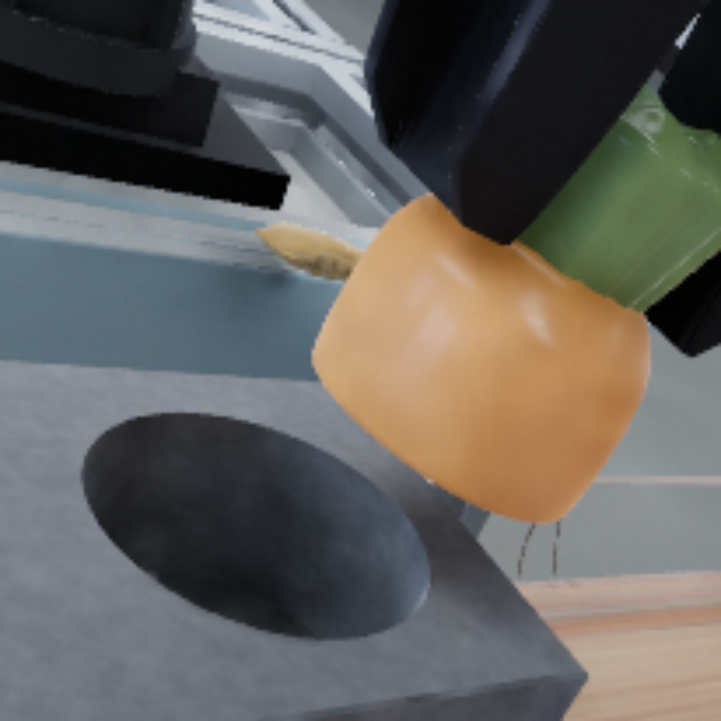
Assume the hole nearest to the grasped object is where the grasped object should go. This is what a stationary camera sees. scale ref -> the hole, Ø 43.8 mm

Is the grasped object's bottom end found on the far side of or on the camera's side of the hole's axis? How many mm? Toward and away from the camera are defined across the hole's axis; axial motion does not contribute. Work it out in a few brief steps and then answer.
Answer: Leading end at (441, 433), hole at (264, 517)
Gap along the axis ≈ 13.5 mm
Pushed straight in, it lands at (402, 519)
Its miss has a component of 53.0 px away from the camera
Scale that way ≈ 4.07 px/mm
Offset = 53.0 / 4.07 = 13.0 mm
Answer: far side, 13.0 mm
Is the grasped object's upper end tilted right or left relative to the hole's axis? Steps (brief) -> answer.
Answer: Leading end at (441, 433)
30 mm back along its center line: (579, 215)
If it were straight, that would be at (545, 203)
The difference has a component of 38.1 px right
At about 8.98 px/mm, that's 38.1 / 8.98 = 4.2 mm
Its upper end leans asin(4.2 / 30) = 8° that way, so its leading end points left
Answer: right
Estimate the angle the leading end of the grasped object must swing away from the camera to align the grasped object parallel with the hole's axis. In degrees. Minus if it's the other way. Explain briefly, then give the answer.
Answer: If it were straight, the grasped object would be seen about 65° from end-on
It's seen about 73° from end-on
Its upper end leans 73 - 65 = 8° away from the camera, so its leading end points towards the camera
Answer: 8
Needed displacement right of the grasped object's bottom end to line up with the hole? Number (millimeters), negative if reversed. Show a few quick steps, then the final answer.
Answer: Leading end at (441, 433), hole at (264, 517)
Gap along the axis ≈ 13.5 mm
Pushed straight in, it lands at (402, 519)
Its miss has a component of 128.3 px right
Scale that way ≈ 7.96 px/mm
Offset = 128.3 / 7.96 = 16.1 mm
Answer: -16.1
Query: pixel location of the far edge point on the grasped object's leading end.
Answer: (449, 390)
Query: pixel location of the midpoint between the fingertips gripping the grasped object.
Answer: (545, 258)
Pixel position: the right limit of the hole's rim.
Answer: (429, 588)
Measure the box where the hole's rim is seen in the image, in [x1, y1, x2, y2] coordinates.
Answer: [83, 412, 429, 639]
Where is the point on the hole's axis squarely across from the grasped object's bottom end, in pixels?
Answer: (298, 423)
